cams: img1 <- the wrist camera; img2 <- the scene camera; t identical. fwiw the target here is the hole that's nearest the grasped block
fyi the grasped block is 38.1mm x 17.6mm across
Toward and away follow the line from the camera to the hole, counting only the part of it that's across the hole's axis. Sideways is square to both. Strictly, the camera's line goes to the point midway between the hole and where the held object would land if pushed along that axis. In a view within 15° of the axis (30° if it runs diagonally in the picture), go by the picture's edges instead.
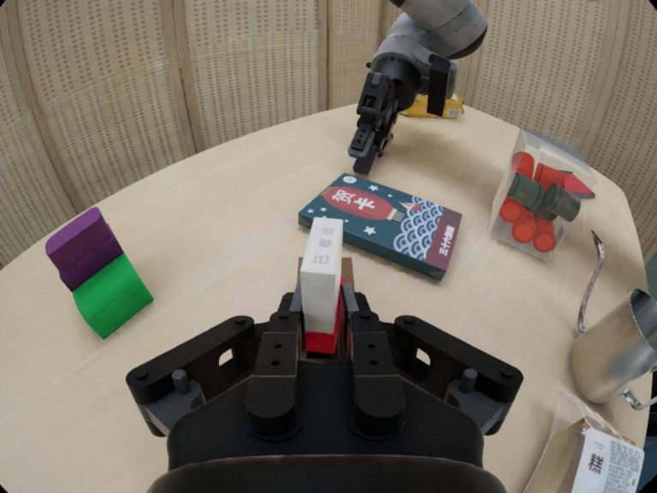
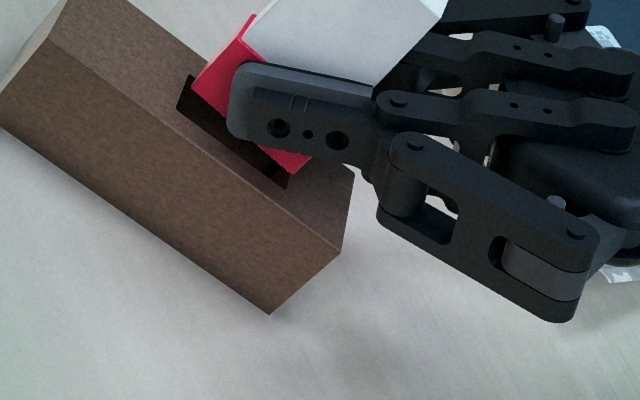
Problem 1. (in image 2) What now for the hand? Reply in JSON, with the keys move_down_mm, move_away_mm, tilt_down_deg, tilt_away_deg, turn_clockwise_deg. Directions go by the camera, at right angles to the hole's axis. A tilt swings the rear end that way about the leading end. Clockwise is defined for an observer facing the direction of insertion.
{"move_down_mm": 0.2, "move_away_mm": -0.2, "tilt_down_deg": 1, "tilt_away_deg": 0, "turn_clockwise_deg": -8}

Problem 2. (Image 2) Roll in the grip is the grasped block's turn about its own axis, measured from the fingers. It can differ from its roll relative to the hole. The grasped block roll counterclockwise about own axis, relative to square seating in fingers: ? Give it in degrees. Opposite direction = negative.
-8
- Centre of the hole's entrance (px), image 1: x=322, y=328
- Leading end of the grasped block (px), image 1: x=323, y=323
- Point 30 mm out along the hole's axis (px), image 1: x=323, y=301
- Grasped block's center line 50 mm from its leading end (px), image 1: x=323, y=267
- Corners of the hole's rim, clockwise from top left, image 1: x=307, y=301, x=337, y=301, x=340, y=358, x=306, y=358
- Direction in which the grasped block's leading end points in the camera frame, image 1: [-0.02, 0.72, 0.69]
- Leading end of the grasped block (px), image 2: x=250, y=117
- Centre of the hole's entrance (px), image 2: x=237, y=131
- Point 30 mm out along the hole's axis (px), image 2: x=302, y=66
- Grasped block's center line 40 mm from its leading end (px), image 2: x=338, y=27
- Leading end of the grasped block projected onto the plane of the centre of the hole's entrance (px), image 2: x=237, y=131
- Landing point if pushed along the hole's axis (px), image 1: x=323, y=328

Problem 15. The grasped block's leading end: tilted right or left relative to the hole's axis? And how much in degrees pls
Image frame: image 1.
0°
